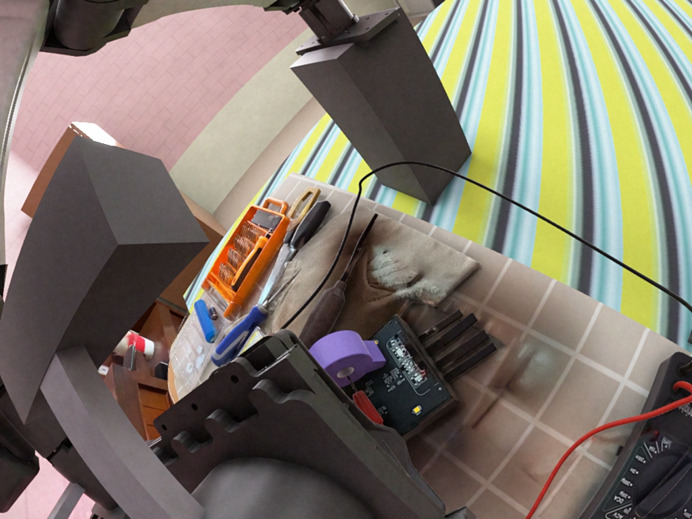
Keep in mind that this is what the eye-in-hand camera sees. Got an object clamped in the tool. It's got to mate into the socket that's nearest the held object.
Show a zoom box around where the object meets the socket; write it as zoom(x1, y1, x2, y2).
zoom(310, 330, 410, 430)
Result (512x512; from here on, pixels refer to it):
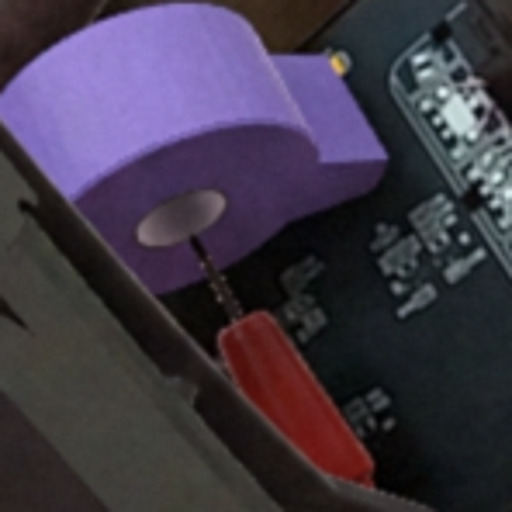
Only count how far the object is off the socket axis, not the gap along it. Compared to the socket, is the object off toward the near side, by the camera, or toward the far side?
Toward the far side, 1.9 mm.
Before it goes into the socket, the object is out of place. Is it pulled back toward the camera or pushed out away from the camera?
Pushed out
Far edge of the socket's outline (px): [190, 237]
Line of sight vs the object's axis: 79 deg
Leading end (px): [188, 231]
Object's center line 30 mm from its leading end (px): [310, 444]
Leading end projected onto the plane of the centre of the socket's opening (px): [185, 224]
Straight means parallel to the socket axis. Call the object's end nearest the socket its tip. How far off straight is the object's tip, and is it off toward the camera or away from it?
16°, toward the camera
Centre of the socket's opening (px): [181, 218]
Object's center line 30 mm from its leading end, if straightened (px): [294, 439]
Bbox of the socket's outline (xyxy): [137, 190, 224, 245]
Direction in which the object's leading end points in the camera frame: [-0.47, -0.74, 0.48]
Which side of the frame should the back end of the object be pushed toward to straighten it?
Left
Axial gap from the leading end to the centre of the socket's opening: 1.0 mm
